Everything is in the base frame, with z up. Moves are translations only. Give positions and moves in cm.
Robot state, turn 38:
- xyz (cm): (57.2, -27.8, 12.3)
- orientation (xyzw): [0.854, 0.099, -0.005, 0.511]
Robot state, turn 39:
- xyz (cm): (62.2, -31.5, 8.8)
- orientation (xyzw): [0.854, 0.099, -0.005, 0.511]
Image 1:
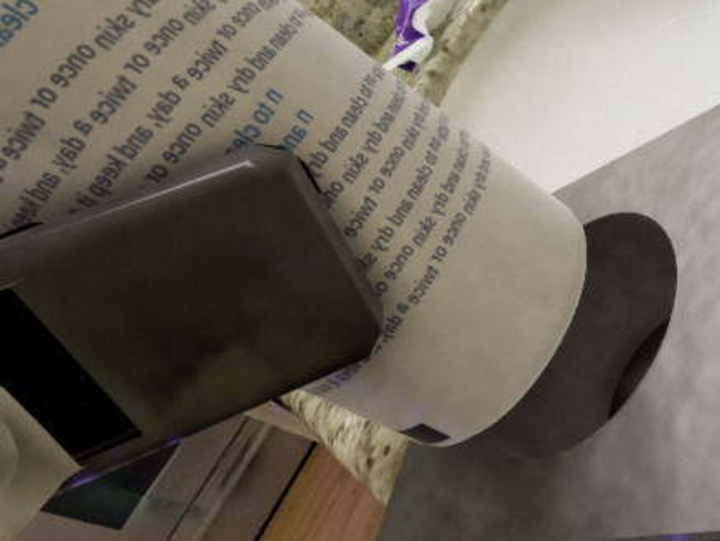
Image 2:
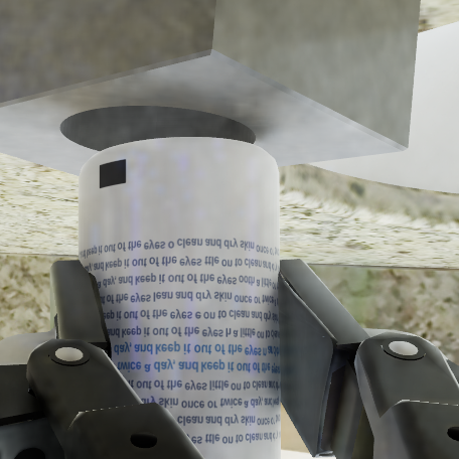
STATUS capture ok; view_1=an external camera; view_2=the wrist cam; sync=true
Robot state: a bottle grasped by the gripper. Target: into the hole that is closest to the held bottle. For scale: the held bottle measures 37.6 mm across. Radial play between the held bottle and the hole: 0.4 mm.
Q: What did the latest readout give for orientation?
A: [0.854, 0.099, -0.005, 0.511]
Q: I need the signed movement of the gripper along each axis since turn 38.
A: (5.0, -3.7, -3.5)
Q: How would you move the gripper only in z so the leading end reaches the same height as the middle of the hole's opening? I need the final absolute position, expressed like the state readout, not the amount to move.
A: (62.2, -31.5, 8.2)
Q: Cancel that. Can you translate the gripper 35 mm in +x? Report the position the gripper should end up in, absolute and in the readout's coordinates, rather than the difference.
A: (65.7, -31.5, 8.8)
